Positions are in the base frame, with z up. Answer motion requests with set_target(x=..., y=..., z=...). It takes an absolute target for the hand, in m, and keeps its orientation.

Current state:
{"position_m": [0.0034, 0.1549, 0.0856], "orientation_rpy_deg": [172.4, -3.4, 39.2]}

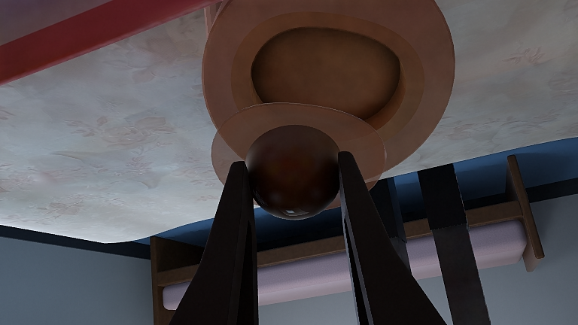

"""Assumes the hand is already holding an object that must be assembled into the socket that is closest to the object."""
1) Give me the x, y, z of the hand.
[0.0034, 0.1549, 0.0856]
